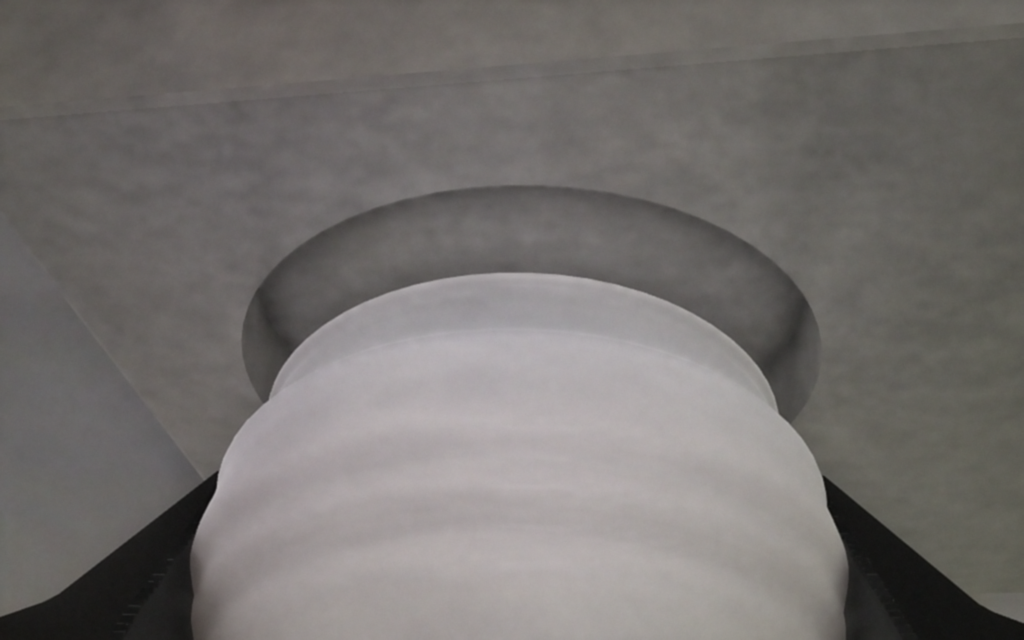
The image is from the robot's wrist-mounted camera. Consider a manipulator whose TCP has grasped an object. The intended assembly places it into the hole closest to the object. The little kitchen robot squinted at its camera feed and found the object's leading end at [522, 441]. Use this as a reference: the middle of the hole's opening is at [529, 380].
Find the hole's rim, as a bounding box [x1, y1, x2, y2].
[243, 186, 821, 507]
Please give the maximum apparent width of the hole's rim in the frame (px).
578 px
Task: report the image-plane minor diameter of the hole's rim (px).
321 px
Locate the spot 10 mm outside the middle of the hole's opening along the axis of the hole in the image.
[527, 460]
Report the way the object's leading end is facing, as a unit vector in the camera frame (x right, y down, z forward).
[0.02, -0.75, 0.66]
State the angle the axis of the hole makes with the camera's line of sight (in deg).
57 degrees
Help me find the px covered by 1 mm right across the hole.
9.0
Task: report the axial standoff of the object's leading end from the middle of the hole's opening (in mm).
7.7 mm
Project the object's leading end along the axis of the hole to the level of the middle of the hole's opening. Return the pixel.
[523, 380]
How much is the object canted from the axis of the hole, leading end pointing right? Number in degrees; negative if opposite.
0
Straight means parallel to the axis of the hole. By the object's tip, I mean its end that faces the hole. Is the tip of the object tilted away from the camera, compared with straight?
Yes
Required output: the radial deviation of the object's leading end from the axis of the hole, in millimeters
0.6 mm
